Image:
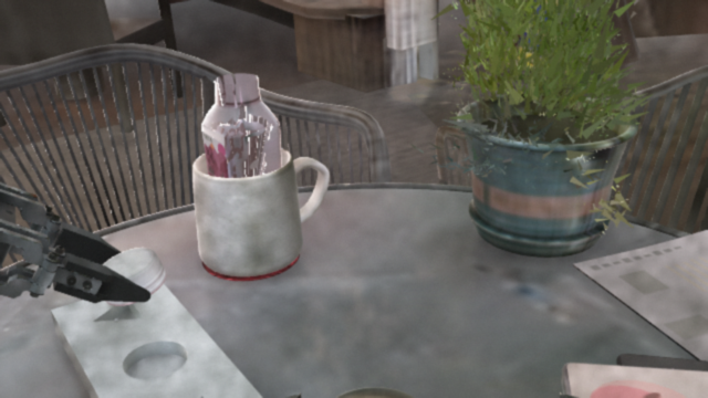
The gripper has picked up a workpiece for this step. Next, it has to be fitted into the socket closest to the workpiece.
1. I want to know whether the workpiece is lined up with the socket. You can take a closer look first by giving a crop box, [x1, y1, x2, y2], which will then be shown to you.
[60, 228, 230, 398]
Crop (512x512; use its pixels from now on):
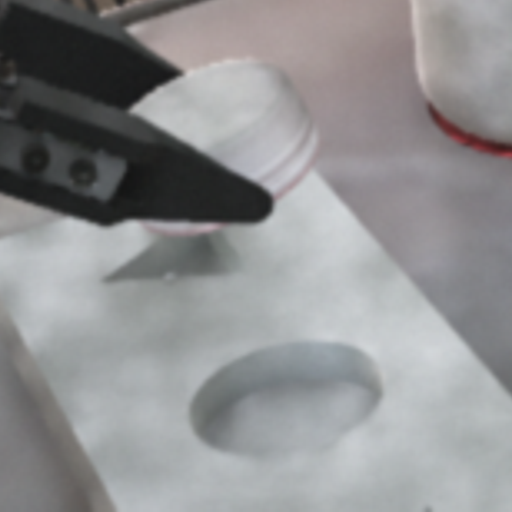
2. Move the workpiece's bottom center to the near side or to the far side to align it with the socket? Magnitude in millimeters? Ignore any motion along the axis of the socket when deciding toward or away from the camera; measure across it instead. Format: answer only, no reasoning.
near side, 12.1 mm
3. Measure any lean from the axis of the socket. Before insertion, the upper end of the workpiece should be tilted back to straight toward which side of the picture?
Right
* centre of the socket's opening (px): [287, 396]
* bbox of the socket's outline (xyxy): [189, 340, 384, 456]
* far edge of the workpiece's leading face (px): [222, 132]
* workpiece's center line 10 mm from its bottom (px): [212, 140]
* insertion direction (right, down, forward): [0.03, 0.91, 0.41]
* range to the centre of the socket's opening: 53.6 cm
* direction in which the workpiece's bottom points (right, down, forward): [0.25, 0.85, 0.46]
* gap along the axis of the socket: 52.5 mm
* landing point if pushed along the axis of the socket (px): [263, 371]
